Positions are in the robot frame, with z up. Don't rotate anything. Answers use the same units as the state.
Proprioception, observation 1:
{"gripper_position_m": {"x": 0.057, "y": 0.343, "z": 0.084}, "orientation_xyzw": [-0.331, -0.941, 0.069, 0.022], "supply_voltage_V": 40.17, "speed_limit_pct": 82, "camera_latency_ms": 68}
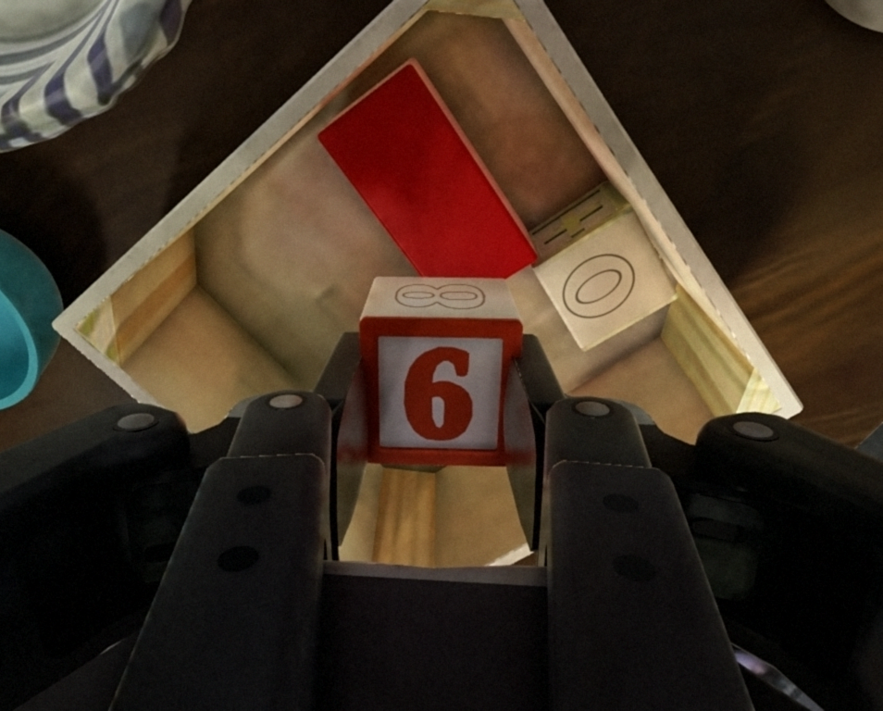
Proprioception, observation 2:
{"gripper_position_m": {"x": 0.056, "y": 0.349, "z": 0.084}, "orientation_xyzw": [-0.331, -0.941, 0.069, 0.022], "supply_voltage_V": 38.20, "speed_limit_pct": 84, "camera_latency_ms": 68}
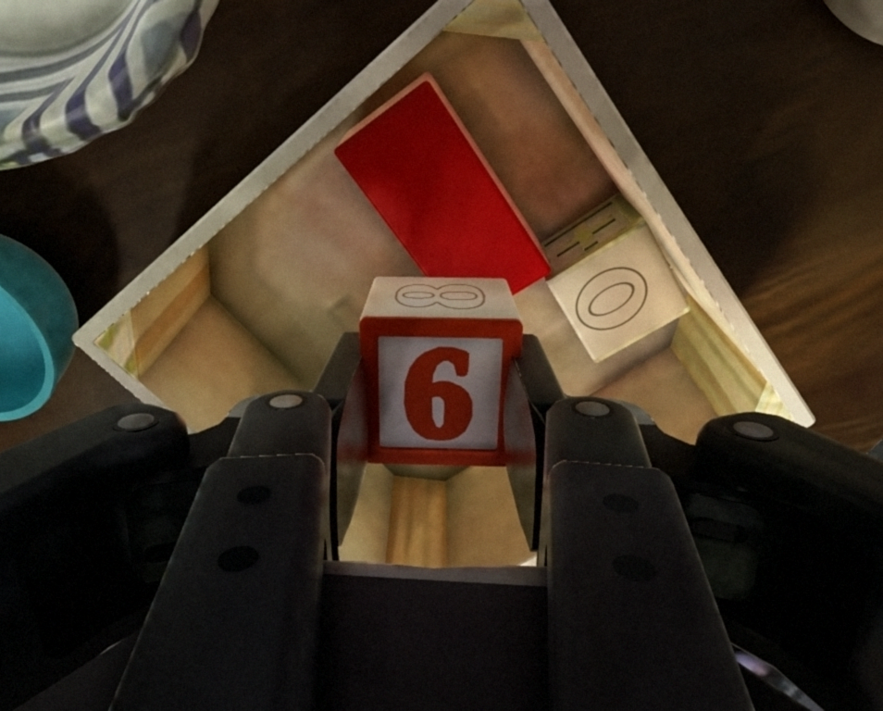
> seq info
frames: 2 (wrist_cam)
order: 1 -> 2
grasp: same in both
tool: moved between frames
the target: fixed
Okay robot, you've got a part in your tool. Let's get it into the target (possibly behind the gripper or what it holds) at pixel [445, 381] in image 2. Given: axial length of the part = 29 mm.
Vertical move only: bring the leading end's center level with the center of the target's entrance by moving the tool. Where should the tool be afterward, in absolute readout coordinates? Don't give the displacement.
{"x": 0.056, "y": 0.349, "z": 0.075}
